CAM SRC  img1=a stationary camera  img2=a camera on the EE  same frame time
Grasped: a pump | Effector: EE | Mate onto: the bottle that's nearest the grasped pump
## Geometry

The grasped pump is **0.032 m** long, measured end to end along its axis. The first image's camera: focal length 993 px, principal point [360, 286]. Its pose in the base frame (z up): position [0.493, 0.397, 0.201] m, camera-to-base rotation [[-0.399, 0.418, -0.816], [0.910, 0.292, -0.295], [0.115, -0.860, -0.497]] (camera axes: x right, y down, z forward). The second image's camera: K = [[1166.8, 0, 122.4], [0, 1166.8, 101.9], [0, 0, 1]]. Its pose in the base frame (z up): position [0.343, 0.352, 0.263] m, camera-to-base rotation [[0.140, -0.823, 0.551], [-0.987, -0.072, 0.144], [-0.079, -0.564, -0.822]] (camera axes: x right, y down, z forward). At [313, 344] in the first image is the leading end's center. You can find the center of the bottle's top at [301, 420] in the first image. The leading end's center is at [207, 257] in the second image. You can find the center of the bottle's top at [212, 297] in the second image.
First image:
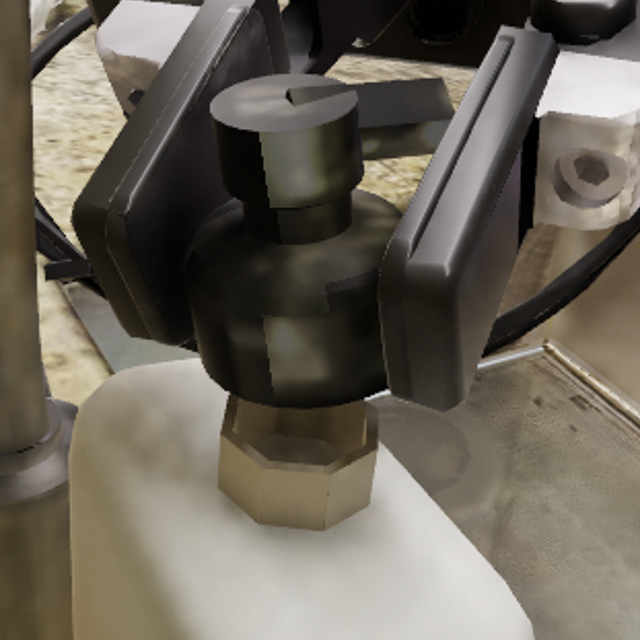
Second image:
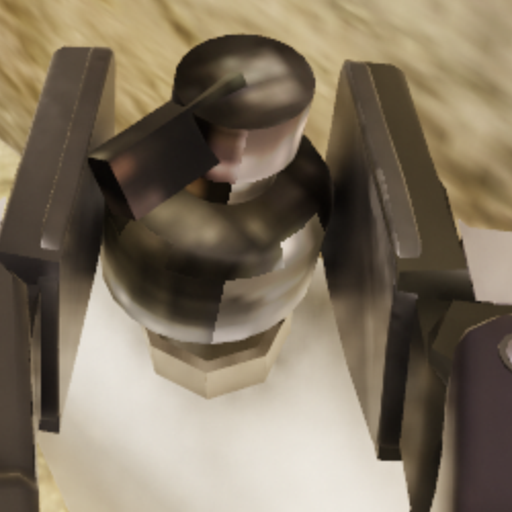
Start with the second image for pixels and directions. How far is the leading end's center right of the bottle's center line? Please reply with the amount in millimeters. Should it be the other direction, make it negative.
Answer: -0.4

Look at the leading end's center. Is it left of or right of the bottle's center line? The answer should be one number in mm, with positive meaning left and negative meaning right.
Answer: 0.4

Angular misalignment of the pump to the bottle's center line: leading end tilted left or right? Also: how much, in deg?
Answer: 8° left

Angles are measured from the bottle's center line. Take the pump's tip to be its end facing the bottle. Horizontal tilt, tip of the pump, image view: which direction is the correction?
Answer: Right

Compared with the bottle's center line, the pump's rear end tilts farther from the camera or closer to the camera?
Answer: Farther

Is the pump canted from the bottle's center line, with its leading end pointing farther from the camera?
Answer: No
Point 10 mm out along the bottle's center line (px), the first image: [309, 351]
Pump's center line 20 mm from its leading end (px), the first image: [295, 193]
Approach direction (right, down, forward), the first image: [-0.12, 0.86, 0.50]
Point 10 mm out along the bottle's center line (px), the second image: [211, 261]
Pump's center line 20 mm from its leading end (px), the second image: [230, 146]
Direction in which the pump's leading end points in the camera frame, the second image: [-0.07, 0.68, 0.73]
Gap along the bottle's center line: 11.1 mm
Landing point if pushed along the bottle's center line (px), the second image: [209, 297]
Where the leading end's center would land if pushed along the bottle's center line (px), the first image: [305, 421]

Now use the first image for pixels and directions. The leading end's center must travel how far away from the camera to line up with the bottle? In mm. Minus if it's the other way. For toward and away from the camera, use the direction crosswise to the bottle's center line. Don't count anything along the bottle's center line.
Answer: 0.1
